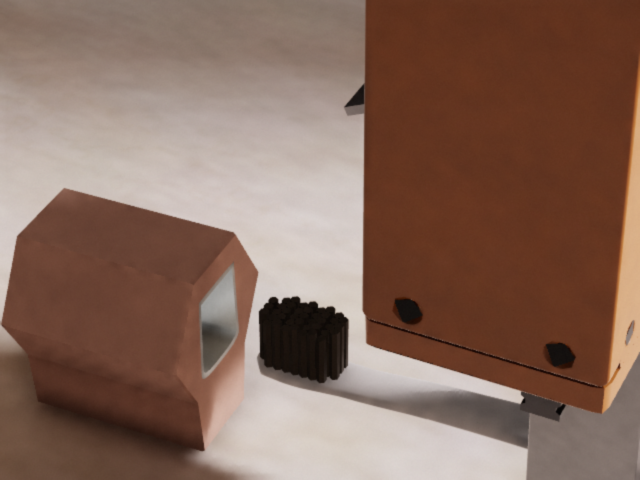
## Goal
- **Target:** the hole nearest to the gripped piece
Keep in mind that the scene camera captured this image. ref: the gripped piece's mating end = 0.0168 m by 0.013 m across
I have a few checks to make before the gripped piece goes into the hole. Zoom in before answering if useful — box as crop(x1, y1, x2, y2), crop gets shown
crop(140, 50, 530, 440)
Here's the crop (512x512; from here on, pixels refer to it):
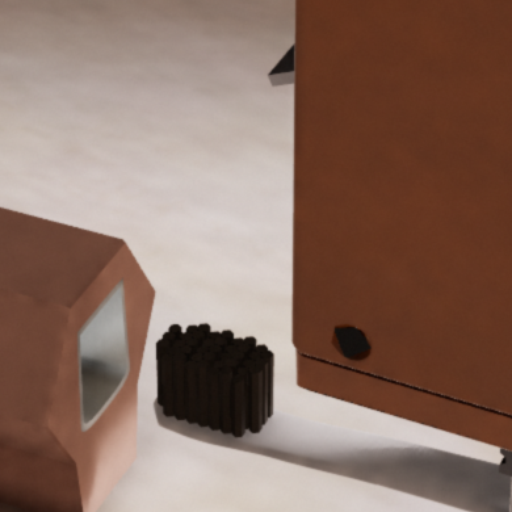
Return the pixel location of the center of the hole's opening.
[103, 357]
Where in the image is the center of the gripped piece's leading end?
[157, 369]
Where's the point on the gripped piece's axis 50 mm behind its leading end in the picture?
[424, 447]
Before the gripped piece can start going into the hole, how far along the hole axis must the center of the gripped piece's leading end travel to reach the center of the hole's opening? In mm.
12.0 mm
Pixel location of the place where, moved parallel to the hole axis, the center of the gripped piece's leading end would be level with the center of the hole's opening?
[96, 352]
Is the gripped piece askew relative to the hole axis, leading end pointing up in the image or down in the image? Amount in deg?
Up, 1°
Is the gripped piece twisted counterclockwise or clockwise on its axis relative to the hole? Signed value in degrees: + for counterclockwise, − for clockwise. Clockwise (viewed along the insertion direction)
-1
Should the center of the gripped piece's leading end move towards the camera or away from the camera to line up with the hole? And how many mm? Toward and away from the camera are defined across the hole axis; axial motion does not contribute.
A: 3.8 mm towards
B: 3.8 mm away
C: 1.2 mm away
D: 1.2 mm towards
B
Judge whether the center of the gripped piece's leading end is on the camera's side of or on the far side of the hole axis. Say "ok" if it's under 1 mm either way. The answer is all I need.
Camera's side
